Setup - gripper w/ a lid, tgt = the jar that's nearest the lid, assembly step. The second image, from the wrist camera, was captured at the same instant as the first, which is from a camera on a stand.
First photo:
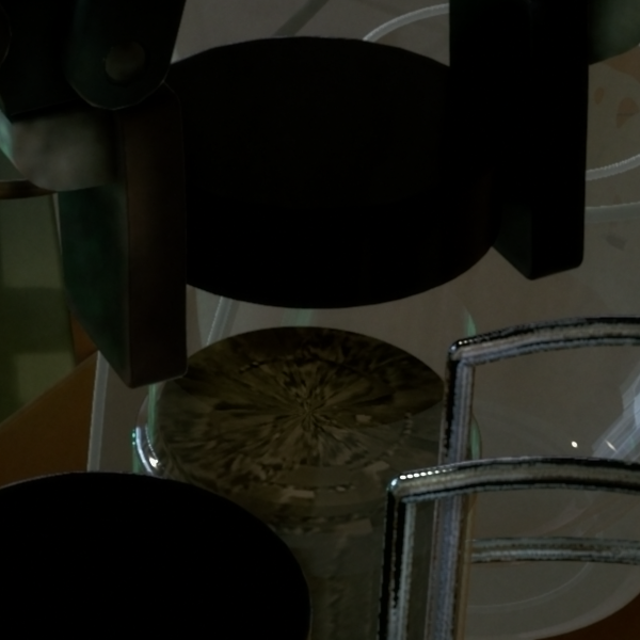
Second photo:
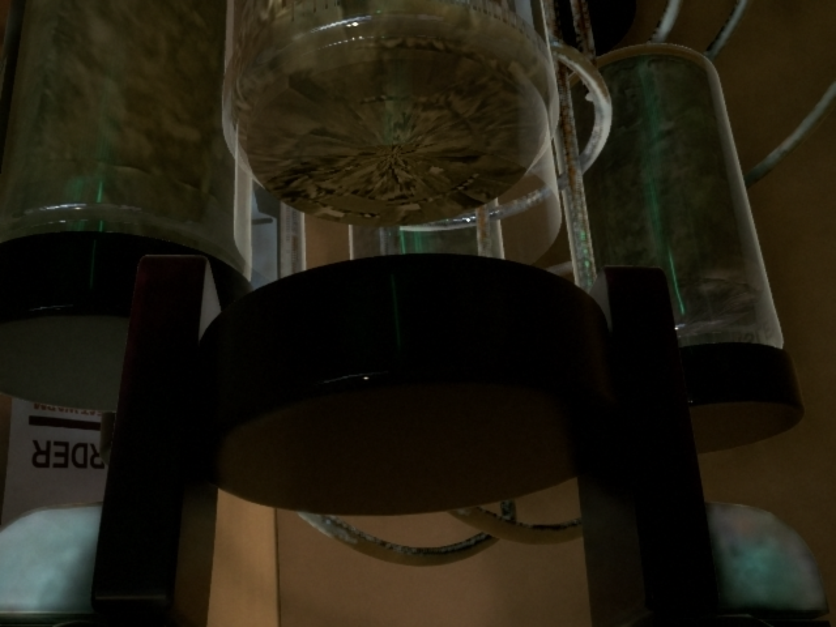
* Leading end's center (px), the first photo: (309, 211)
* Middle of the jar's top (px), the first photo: (308, 412)
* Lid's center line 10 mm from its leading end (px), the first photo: (311, 137)
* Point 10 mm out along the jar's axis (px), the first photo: (312, 345)
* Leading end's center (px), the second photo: (404, 356)
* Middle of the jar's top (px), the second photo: (393, 155)
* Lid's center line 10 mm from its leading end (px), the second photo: (410, 441)
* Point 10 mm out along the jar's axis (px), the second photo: (398, 223)
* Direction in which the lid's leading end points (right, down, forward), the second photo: [-0.07, -0.89, 0.46]
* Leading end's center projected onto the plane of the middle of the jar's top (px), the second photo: (391, 146)
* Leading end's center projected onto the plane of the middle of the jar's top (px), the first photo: (298, 404)
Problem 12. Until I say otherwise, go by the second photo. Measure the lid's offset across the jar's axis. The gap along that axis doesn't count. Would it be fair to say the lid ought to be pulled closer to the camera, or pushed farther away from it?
pushed
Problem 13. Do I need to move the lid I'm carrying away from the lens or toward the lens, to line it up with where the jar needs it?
I need to move it away from the lens.
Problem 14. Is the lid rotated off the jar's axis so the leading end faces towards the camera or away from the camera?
Away
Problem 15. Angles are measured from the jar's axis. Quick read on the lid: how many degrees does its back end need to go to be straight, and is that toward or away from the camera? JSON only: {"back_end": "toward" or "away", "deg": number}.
{"back_end": "away", "deg": 3.6}
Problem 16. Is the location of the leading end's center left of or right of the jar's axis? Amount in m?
Left, 0.0002 m
